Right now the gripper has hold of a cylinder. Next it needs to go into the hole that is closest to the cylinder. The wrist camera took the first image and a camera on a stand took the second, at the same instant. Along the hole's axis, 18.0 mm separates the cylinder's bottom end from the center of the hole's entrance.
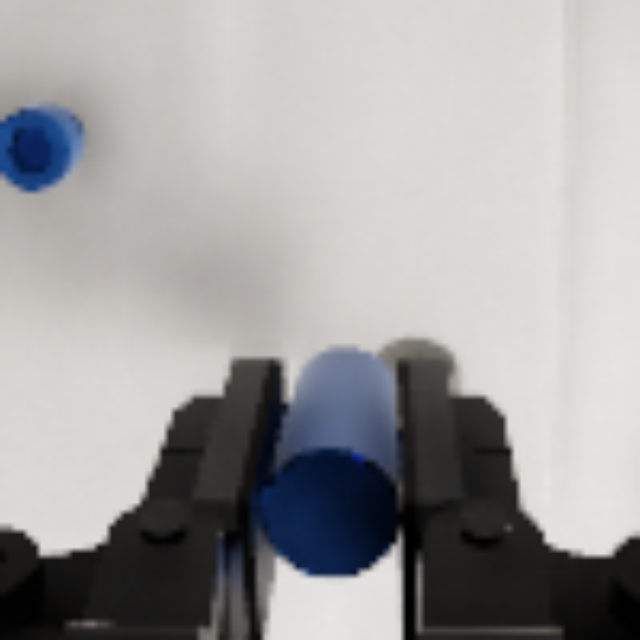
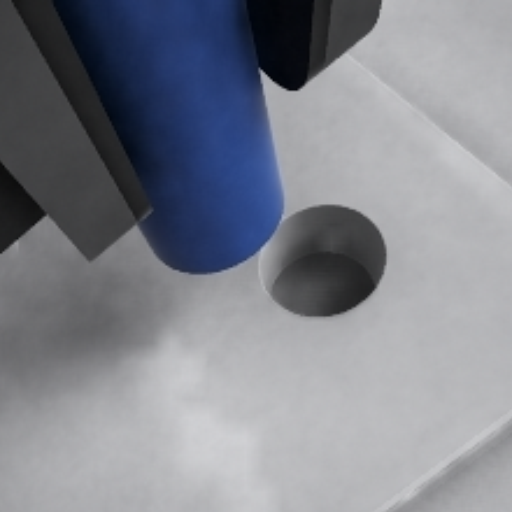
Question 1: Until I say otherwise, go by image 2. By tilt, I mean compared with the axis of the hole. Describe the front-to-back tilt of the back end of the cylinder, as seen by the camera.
Leaning away from the camera
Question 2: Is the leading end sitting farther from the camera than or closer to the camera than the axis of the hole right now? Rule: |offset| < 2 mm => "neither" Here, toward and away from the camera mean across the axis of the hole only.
neither
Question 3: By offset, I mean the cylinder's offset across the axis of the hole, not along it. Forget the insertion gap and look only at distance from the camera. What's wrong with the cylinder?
Too close to the camera.
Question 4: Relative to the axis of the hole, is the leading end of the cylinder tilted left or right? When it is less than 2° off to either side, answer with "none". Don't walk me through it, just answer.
Right
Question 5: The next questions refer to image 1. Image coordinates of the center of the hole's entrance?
(412, 383)
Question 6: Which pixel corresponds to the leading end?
(345, 396)
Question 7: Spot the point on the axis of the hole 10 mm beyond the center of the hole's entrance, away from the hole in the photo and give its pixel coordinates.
(414, 406)
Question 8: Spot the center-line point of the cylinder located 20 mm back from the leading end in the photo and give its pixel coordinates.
(340, 436)
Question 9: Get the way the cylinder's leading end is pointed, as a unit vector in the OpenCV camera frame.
[0.02, -0.14, 0.99]
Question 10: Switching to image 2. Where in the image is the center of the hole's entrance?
(320, 259)
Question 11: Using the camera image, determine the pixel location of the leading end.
(213, 213)
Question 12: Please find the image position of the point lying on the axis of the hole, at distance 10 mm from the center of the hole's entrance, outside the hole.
(320, 220)
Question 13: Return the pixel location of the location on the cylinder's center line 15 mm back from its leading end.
(172, 109)
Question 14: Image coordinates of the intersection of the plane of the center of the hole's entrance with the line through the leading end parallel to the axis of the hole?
(236, 283)
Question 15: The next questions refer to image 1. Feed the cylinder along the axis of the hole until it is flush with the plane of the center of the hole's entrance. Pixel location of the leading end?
(349, 355)
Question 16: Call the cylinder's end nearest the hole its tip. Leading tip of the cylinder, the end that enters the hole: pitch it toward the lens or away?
Toward the lens
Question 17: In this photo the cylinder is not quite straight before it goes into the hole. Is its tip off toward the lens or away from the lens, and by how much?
Away from the lens, 6°
